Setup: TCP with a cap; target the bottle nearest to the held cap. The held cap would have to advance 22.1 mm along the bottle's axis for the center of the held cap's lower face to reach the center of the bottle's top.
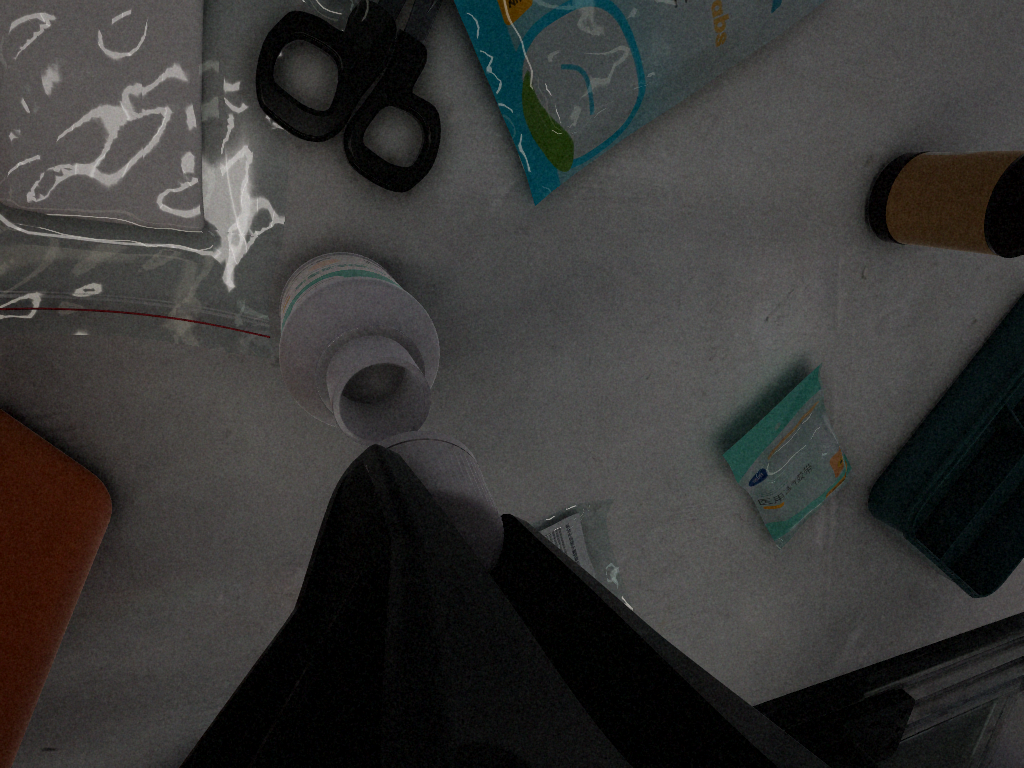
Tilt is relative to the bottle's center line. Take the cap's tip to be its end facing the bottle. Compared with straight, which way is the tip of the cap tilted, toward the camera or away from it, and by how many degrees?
Toward the camera, 5°
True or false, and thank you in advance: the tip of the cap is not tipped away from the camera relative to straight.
True
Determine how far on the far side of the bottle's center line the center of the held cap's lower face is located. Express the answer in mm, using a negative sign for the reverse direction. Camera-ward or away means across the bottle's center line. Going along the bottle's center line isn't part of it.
11.1
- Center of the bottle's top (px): (383, 403)
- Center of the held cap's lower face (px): (414, 488)
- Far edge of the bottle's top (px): (400, 443)
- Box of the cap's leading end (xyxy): [344, 430, 479, 542]
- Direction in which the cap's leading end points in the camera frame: [-0.31, -0.43, 0.85]
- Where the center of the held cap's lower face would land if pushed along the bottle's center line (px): (395, 443)
